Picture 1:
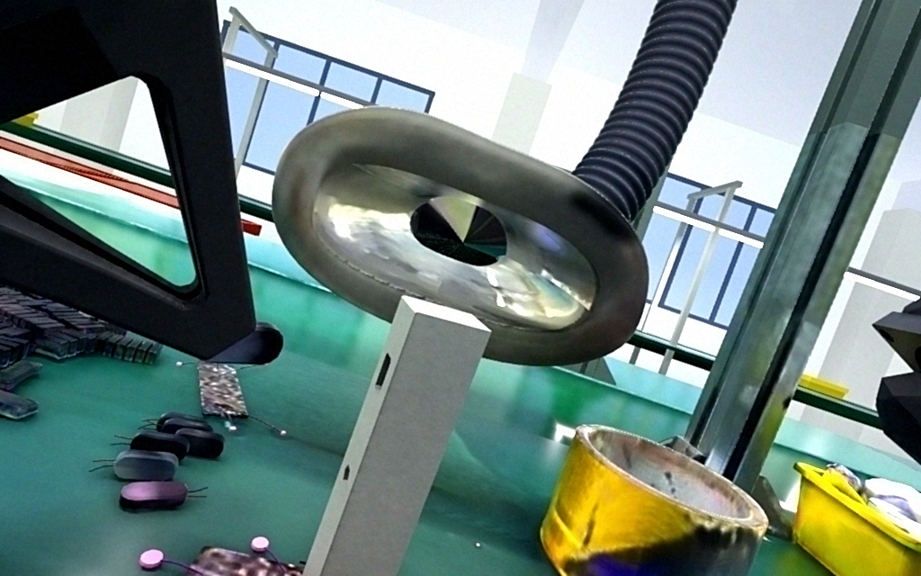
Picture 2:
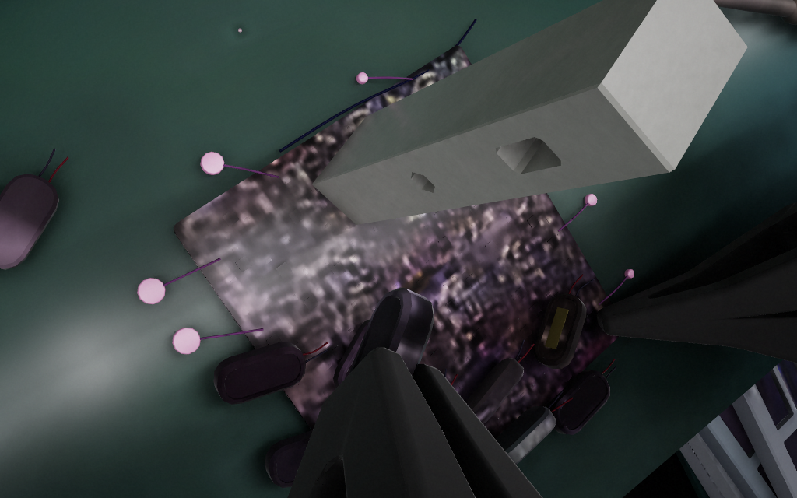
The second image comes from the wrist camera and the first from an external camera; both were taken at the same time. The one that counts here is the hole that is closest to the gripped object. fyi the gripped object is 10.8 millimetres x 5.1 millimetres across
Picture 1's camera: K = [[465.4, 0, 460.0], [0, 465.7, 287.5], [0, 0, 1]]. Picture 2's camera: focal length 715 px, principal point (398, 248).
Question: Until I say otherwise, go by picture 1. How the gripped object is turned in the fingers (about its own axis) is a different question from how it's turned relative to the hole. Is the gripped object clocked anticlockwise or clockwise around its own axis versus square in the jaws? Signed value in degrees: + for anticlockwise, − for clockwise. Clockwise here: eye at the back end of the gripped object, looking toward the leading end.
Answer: 1
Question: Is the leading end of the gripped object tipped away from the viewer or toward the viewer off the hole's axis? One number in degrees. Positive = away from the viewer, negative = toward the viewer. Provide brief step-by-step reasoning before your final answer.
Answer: If it were straight, the gripped object would be seen about 84° from end-on
It's seen about 70° from end-on
Its back end leans 84 - 70 = 14° toward the viewer, so its leading end points away from the viewer
Final answer: 14
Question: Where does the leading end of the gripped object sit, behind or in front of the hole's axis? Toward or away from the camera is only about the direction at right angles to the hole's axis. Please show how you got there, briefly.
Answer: Picture 1: leading end at (280, 344), hole at (382, 373)
Picture 2: leading end at (412, 292), hole at (527, 156)
Let g be the gap along the axis, d the offset away from picture 1's camera, and s the offset downward in picture 1
s ≈ -2.2 mm
In picture 1 it looks 28.8 mm out along the axis: 0.95 g + 0.31 d = 28.8
In picture 2 it looks -2.4 mm across the axis (right is positive): -1.0 d - 0.06 s = -2.4
Solving: g = 29.5 mm, d = 2.5 mm
Final answer: Behind
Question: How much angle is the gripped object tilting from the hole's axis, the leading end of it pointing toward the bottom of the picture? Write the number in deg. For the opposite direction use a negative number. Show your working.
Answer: Leading end at (280, 344)
10 mm back along its center line: (242, 342)
If it were straight, that would be at (241, 336)
The difference has a component of 5.5 px toward the bottom of the picture
At about 3.9 px/mm, that's 5.5 / 3.9 = 1.4 mm
Its back end leans asin(1.4 / 10) = 8° that way, so its leading end points toward the top of the picture
Final answer: -8
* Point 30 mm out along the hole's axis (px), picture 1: (277, 352)
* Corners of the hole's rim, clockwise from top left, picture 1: (387, 351), (391, 359), (378, 397), (374, 387)
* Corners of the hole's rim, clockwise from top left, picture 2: (492, 148), (538, 135), (564, 164), (517, 174)
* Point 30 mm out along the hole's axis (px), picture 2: (422, 308)
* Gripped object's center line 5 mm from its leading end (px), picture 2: (399, 325)
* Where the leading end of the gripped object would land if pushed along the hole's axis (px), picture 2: (518, 141)
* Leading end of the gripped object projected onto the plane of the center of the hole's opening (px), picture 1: (381, 365)
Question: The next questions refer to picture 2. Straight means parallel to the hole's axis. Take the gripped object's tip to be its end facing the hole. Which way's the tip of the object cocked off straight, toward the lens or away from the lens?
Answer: Toward
